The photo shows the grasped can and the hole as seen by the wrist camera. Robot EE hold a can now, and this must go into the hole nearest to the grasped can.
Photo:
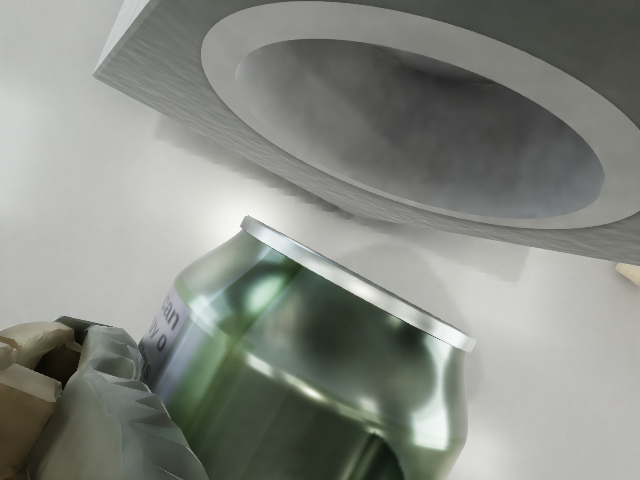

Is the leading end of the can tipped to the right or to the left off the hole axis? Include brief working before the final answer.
Leading end at (357, 273)
30 mm back along its center line: (290, 398)
If it were straight, that would be at (307, 408)
The difference has a component of 19.4 px to the left
At about 4.78 px/mm, that's 19.4 / 4.78 = 4.1 mm
Its tail end leans asin(4.1 / 30) = 8° that way, so its leading end points to the right
Answer: Right

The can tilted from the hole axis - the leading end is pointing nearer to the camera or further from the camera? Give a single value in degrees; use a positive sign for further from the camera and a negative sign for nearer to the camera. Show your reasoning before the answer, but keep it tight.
If it were straight, the can would be seen about 89° from end-on
It's seen about 90° from end-on
Its tail end leans 90 - 89 = 1° further from the camera, so its leading end points nearer to the camera
Answer: -1

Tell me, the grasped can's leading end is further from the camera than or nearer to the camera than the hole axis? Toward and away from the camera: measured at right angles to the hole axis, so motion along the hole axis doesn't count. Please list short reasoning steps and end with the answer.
Leading end at (357, 273), hole at (399, 154)
Gap along the axis ≈ 25.9 mm
Pushed straight in, it lands at (398, 162)
Its miss has a component of 8.4 px further from the camera
Scale that way ≈ 1.54 px/mm
Offset = 8.4 / 1.54 = 5.5 mm
Answer: Further
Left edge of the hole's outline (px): (242, 101)
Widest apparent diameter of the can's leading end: 264 px
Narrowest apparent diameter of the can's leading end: 4 px
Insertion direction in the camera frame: [0.36, -0.93, 0.07]
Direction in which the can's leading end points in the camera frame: [0.48, -0.88, 0.03]
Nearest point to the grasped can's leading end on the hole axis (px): (355, 272)
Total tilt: 8°
